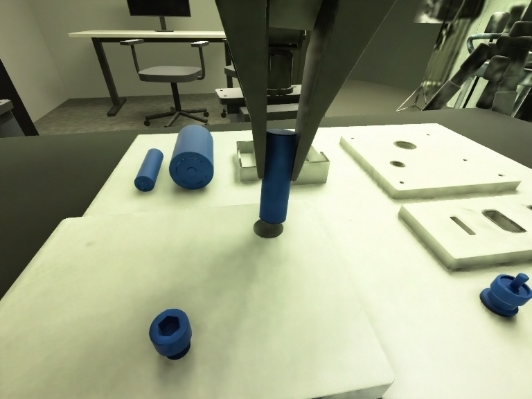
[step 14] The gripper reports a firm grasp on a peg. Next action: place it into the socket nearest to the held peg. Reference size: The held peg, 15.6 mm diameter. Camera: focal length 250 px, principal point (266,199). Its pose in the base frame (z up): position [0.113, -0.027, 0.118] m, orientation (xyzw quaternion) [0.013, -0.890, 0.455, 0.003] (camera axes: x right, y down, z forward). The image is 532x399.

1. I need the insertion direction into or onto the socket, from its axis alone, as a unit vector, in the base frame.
[0.00, 0.00, -1.00]

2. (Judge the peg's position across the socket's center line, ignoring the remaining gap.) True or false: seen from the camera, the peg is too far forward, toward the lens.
False

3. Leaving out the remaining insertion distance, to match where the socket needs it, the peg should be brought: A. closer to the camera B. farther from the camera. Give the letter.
A

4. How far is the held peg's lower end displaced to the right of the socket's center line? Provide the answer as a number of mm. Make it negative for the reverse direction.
2.3

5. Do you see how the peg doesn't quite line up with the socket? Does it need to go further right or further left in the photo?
It needs to go further left.

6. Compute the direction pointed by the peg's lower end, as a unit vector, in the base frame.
[0.06, 0.17, -0.98]

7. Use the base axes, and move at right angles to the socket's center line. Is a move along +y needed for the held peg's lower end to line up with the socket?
Yes

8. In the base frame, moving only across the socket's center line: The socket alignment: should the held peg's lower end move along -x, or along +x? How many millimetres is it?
+x, 2.4 mm

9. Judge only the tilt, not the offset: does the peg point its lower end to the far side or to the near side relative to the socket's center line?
Near side

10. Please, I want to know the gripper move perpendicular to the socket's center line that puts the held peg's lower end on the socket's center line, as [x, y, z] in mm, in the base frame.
[2.4, 3.9, 0.0]

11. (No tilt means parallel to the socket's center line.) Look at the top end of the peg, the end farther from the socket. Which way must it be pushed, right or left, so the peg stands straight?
Left

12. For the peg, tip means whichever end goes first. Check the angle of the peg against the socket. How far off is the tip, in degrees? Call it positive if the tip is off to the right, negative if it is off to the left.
-3.1°

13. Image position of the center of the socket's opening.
(268,227)

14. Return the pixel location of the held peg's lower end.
(272,217)

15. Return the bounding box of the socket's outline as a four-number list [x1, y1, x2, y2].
[253, 217, 283, 238]

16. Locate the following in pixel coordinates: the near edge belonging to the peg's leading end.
(272,224)

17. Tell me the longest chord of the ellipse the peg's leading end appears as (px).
27 px

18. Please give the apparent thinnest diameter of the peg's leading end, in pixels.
13 px

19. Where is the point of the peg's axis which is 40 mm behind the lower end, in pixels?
(279,149)

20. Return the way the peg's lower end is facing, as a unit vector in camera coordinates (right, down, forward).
[-0.08, 0.90, 0.44]

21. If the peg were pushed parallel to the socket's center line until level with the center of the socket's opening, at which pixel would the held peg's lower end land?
(272,223)
